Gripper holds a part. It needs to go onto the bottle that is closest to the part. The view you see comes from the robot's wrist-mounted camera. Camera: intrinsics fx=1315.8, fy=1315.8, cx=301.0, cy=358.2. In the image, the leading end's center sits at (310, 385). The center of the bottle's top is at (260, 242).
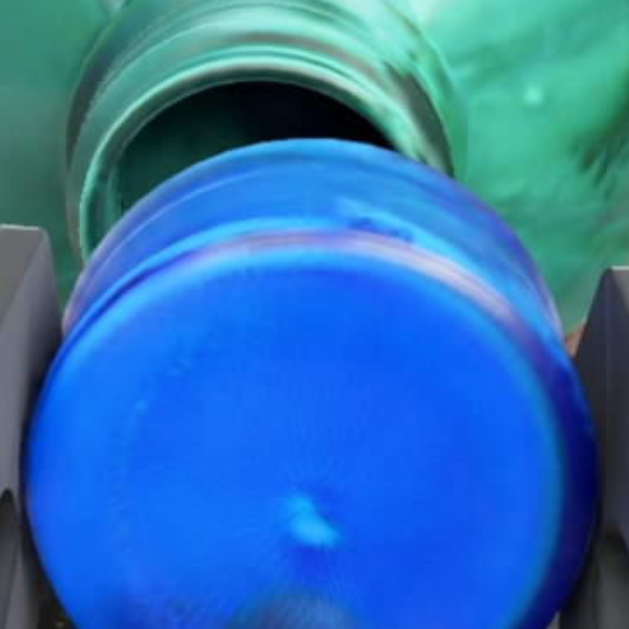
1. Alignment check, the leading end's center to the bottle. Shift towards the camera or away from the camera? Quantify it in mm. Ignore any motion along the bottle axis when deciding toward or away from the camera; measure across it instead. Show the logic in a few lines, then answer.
Leading end at (310, 385), bottle at (260, 242)
Gap along the axis ≈ 10.4 mm
Pushed straight on, it lands at (309, 321)
Its miss has a component of 78.5 px away from the camera
Scale that way ≈ 12.14 px/mm
Offset = 78.5 / 12.14 = 6.5 mm
=> towards, 6.5 mm
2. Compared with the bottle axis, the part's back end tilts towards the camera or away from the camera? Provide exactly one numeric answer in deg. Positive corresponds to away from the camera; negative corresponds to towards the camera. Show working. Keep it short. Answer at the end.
If it were straight, the part would be seen about 28° from end-on
It's seen about 19° from end-on
Its back end leans 28 - 19 = 9° towards the camera, so its leading end points away from the camera
=> -9
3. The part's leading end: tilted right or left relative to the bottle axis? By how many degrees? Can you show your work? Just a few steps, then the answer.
Leading end at (310, 385)
20 mm back along its center line: (311, 505)
If it were straight, that would be at (313, 554)
The difference has a component of 3.2 px left
At about 17.96 px/mm, that's 3.2 / 17.96 = 0.2 mm
Its back end leans asin(0.2 / 20) = 1° that way, so its leading end points right
=> right, 1°
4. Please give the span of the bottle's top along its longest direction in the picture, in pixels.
367 px
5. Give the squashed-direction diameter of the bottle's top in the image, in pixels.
339 px
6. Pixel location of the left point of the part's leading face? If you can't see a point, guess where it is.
(61, 379)
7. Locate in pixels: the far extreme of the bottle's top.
(258, 403)
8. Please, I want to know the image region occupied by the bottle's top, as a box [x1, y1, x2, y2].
[78, 62, 441, 401]
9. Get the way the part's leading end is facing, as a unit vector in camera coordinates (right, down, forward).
[0.00, -0.31, 0.95]
